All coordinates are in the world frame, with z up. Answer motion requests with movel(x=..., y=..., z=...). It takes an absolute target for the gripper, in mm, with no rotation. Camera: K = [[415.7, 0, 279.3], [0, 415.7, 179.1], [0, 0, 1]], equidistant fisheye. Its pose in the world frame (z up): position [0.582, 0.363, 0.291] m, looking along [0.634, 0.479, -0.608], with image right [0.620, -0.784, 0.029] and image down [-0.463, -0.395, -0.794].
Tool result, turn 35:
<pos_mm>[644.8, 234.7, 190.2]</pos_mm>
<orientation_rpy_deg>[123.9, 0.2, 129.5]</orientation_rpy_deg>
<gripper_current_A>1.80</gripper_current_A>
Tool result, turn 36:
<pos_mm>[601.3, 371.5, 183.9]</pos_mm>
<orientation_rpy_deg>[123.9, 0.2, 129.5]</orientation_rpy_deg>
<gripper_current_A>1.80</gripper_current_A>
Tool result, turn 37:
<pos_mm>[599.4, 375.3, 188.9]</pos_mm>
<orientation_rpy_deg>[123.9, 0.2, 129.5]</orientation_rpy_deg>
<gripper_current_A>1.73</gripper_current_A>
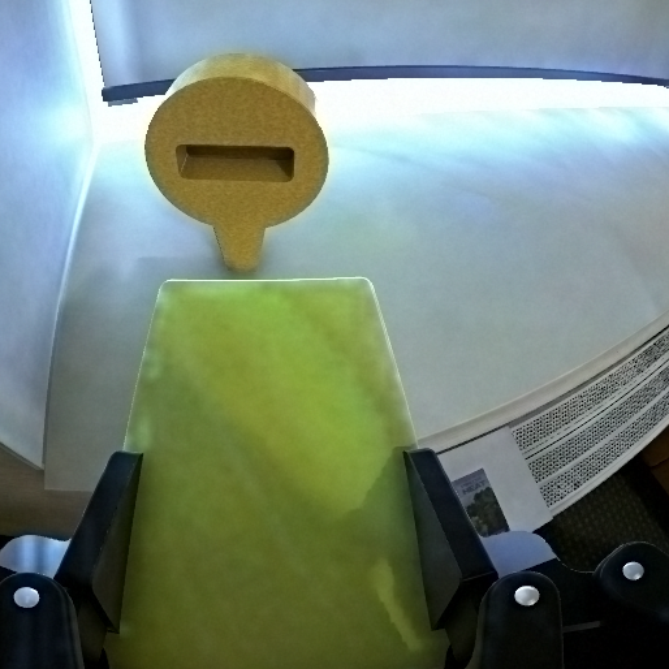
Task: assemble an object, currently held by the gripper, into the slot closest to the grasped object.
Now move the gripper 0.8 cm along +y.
movel(x=599.4, y=383.3, z=188.9)
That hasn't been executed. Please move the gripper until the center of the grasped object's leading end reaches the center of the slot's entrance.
movel(x=677.6, y=464.2, z=160.3)
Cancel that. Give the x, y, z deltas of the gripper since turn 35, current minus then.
[-45.4, 140.6, -1.3]
